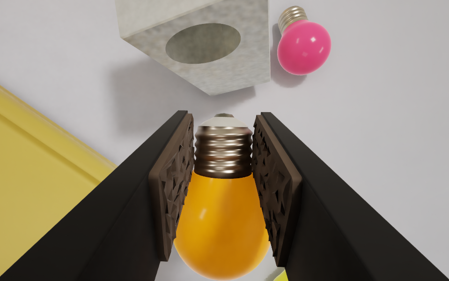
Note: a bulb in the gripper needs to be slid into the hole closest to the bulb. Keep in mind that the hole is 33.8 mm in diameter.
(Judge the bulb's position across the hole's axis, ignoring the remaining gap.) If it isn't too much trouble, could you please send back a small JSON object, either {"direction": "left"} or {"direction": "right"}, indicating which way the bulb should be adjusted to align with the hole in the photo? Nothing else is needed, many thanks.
{"direction": "left"}
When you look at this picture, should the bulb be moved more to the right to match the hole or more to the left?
left
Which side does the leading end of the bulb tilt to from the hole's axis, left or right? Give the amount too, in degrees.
right, 12 degrees
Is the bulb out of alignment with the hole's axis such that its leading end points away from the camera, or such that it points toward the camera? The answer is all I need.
toward
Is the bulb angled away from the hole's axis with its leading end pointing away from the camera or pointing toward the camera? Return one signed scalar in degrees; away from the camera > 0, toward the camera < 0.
-5
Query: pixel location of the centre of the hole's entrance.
(203, 47)
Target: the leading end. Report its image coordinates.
(224, 113)
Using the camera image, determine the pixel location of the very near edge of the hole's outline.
(198, 24)
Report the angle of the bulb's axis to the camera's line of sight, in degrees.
86 degrees
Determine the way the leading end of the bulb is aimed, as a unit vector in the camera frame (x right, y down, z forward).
[0.02, -1.00, -0.02]
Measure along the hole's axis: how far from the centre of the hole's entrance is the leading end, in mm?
31 mm
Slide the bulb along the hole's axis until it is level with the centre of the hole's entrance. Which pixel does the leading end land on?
(211, 43)
